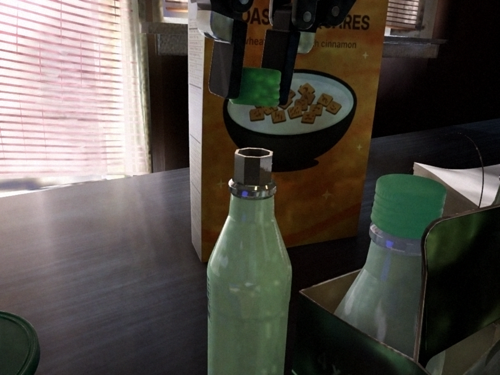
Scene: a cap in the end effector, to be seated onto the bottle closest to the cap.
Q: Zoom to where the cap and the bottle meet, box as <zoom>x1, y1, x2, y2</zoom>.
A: <zoom>170, 40, 310, 180</zoom>
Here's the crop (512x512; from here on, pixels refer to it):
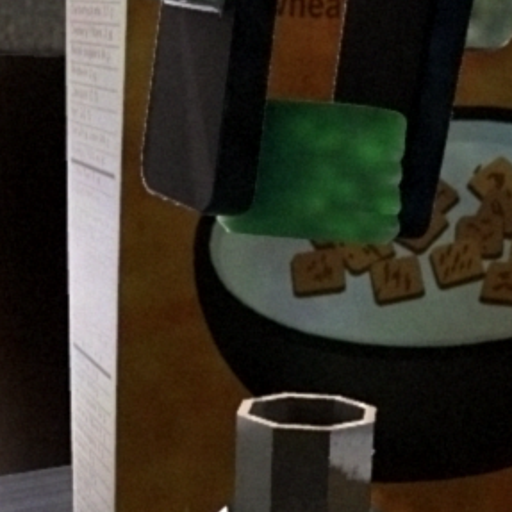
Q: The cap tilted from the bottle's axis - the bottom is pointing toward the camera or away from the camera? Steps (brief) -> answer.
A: If it were straight, the cap would be seen about 82° from end-on
It's seen about 89° from end-on
Its rear end leans 89 - 82 = 7° away from the camera, so its bottom points toward the camera
Final answer: Toward
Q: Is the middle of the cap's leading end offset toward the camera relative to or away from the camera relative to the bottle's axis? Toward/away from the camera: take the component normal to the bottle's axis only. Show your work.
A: Bottom at (306, 238), bottle at (307, 410)
Gap along the axis ≈ 23.0 mm
Pushed straight on, it lands at (301, 395)
Its miss has a component of 14.9 px away from the camera
Scale that way ≈ 1.69 px/mm
Offset = 14.9 / 1.69 = 8.8 mm
Final answer: Away
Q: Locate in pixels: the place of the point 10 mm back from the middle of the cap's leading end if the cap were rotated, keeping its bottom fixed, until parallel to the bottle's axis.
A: (309, 166)
